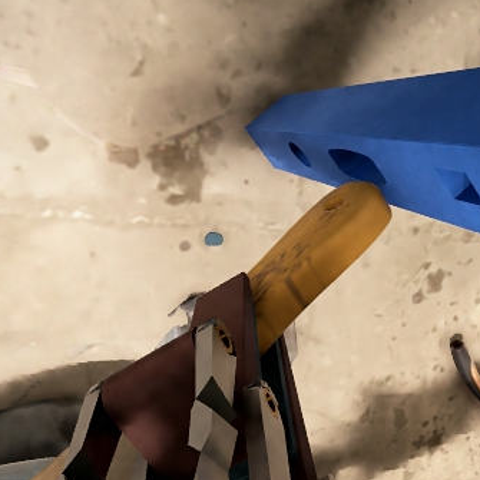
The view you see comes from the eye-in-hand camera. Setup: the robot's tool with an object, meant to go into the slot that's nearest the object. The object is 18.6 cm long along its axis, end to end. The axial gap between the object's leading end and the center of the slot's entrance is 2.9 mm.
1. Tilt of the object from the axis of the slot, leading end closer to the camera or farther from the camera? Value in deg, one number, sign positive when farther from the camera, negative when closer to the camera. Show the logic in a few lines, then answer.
If it were straight, the object would be seen about 72° from end-on
It's seen about 57° from end-on
Its back end leans 72 - 57 = 15° closer to the camera, so its leading end points farther from the camera
Final answer: +15
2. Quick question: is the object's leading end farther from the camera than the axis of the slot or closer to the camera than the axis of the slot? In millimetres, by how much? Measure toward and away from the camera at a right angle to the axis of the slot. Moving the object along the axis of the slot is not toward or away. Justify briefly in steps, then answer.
Leading end at x=368, y=194, slot at x=354, y=165
Gap along the axis ≈ 2.9 mm
Pushed straight in, it lands at x=373, y=190
Its miss has a component of 3.4 px farther from the camera
Scale that way ≈ 0.76 px/mm
Offset = 3.4 / 0.76 = 4.5 mm
Final answer: Farther, 4.5 mm
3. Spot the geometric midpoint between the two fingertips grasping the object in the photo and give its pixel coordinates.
x=239, y=318
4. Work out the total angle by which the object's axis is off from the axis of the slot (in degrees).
16°
